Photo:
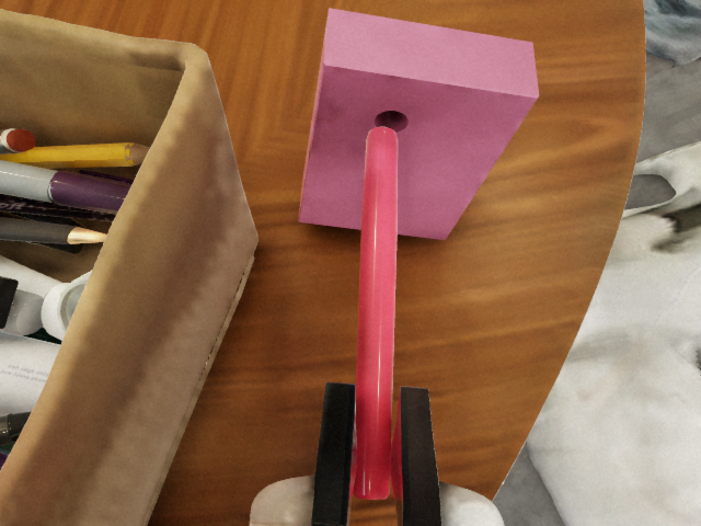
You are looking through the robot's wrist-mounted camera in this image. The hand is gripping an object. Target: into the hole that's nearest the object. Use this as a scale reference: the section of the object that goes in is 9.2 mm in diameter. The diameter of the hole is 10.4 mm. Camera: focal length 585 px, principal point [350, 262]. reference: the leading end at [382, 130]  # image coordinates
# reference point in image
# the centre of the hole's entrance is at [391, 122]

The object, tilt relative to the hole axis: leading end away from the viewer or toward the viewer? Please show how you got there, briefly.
If it were straight, the object would be seen about 51° from end-on
It's seen about 62° from end-on
Its back end leans 62 - 51 = 11° away from the viewer, so its leading end points toward the viewer
=> Toward
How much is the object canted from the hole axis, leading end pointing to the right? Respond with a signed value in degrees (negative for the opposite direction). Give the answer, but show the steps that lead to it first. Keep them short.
Leading end at [382, 130]
50 mm back along its center line: [376, 302]
If it were straight, that would be at [376, 291]
The difference has a component of 0.0 px to the right
At about 3.93 px/mm, that's 0.0 / 3.93 = 0.0 mm
Its back end leans asin(0.0 / 50) = 0° that way
=> 0
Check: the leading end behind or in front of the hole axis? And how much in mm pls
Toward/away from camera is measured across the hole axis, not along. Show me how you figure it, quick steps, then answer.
Leading end at [382, 130], hole at [391, 122]
Gap along the axis ≈ 10.5 mm
Pushed straight in, it lands at [383, 102]
Its miss has a component of 19.8 px toward the viewer
Scale that way ≈ 2.25 px/mm
Offset = 19.8 / 2.25 = 8.8 mm
=> 8.8 mm in front
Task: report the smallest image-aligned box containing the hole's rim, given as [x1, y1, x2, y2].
[374, 110, 408, 132]
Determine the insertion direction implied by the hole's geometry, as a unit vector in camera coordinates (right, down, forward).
[0.05, -0.90, 0.44]
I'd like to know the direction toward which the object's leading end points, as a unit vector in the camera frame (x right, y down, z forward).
[0.04, -0.96, 0.27]
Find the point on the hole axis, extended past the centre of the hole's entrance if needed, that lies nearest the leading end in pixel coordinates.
[390, 149]
